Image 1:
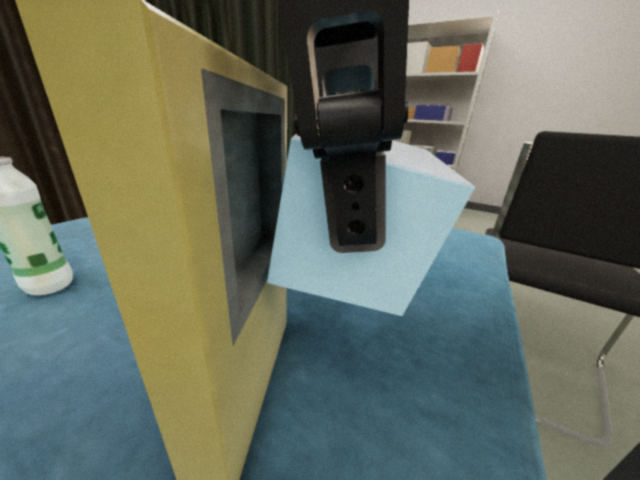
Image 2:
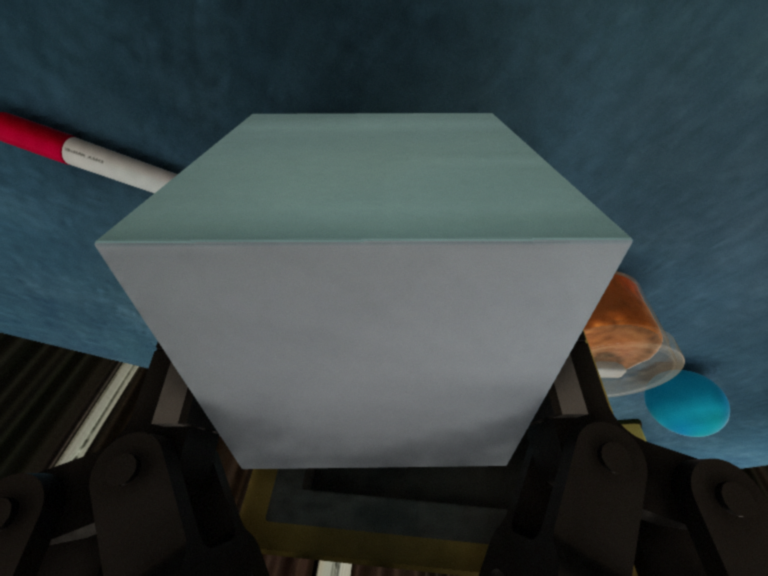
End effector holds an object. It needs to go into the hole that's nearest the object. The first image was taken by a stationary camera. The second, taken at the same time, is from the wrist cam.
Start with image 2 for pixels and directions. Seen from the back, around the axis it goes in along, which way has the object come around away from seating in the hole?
Counterclockwise
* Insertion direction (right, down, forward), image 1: [-0.99, -0.09, 0.06]
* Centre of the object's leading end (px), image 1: (292, 193)
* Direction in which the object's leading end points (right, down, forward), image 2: [0.00, 0.77, 0.64]
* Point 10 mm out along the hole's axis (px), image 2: (431, 368)
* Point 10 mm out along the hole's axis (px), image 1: (284, 202)
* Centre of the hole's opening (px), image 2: (428, 380)
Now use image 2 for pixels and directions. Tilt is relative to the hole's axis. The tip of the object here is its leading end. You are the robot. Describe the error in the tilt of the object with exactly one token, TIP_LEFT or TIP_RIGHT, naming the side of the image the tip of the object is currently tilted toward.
TIP_RIGHT
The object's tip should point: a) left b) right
a
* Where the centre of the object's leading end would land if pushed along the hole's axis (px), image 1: (273, 192)
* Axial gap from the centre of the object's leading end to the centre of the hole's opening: 10.1 mm
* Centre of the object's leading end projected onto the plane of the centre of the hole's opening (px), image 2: (376, 374)
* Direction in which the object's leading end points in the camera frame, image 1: [-0.97, -0.25, -0.03]
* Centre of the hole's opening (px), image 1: (263, 200)
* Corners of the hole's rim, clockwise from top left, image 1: (220, 108), (281, 115), (281, 239), (239, 315)
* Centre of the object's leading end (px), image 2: (375, 361)
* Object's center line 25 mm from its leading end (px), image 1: (337, 205)
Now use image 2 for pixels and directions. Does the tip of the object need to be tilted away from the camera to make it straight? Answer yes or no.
yes
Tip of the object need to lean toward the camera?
No
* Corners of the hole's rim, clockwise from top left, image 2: (342, 293), (516, 305), (560, 514), (301, 489)
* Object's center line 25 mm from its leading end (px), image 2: (374, 308)
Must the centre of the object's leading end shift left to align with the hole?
No
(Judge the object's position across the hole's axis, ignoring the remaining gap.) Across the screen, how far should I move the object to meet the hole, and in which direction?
19.1 mm to the right
